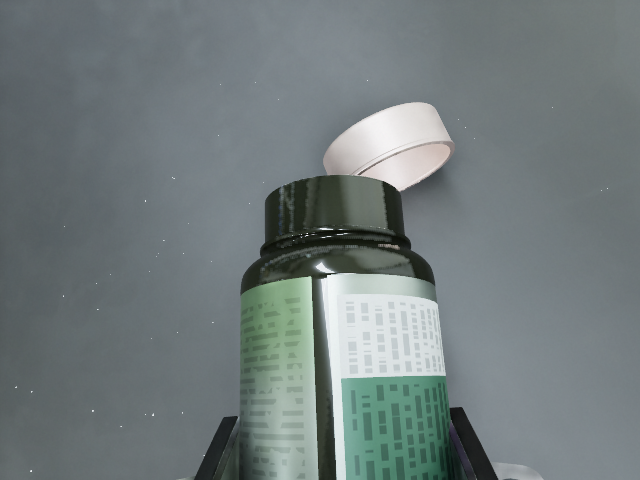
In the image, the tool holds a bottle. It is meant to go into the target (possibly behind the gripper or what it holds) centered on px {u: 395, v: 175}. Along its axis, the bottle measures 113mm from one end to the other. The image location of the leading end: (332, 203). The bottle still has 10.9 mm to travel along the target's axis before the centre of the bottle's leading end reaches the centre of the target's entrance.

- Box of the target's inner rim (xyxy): [343, 144, 450, 202]
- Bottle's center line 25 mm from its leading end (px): (336, 272)
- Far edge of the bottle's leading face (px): (344, 224)
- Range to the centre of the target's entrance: 20.8 cm
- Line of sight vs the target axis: 73 degrees
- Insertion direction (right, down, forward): [-0.36, -0.90, 0.23]
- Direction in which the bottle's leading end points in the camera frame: [-0.04, -0.95, 0.30]
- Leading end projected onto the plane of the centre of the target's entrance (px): (321, 176)
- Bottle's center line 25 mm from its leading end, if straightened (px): (359, 268)
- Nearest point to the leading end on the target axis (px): (406, 198)

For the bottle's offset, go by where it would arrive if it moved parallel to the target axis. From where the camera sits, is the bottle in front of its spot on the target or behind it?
in front

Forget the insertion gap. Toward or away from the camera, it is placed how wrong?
Too much toward the camera

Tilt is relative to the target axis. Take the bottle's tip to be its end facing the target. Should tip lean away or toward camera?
toward

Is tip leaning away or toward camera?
away

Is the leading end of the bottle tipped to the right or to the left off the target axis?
Right

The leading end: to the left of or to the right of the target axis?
Left

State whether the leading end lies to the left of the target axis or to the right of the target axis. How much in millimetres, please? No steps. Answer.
26 mm left
